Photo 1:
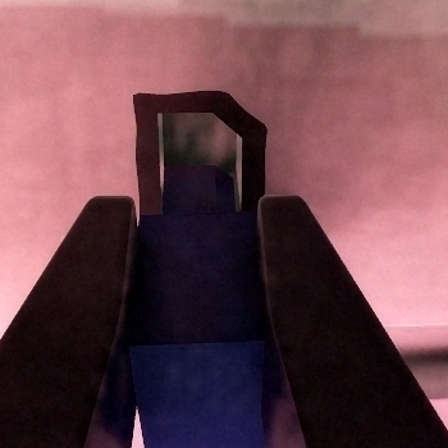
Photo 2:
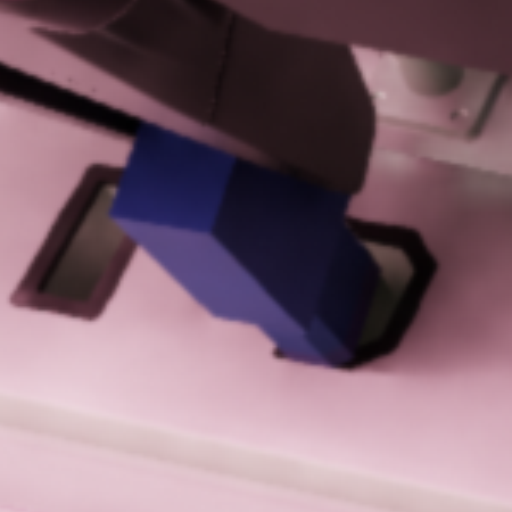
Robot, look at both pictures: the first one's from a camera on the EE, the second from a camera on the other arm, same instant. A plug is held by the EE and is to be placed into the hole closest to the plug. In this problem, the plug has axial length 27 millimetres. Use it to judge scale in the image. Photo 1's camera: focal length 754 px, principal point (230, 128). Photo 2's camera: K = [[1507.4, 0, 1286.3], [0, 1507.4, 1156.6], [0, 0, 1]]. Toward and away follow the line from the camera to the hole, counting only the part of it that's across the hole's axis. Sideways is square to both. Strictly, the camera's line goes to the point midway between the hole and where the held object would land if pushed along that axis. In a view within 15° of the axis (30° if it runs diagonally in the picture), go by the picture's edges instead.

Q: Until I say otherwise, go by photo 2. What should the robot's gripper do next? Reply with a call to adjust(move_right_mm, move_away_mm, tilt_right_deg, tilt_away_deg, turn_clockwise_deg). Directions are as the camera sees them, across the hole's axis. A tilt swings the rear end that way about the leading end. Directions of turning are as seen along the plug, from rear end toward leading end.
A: adjust(3.4, 2.8, 6, 4, 0)
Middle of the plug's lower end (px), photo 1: (201, 218)
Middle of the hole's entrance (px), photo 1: (201, 179)
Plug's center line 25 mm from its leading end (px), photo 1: (202, 399)
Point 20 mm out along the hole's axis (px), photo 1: (204, 290)
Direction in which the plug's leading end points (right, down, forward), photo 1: [-0.04, -0.60, 0.80]
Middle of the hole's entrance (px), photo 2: (361, 295)
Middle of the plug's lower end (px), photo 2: (338, 308)
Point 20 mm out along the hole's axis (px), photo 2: (266, 157)
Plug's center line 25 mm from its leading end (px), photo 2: (196, 152)
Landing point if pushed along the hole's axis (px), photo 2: (348, 321)
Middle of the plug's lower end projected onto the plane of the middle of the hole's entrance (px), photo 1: (201, 208)
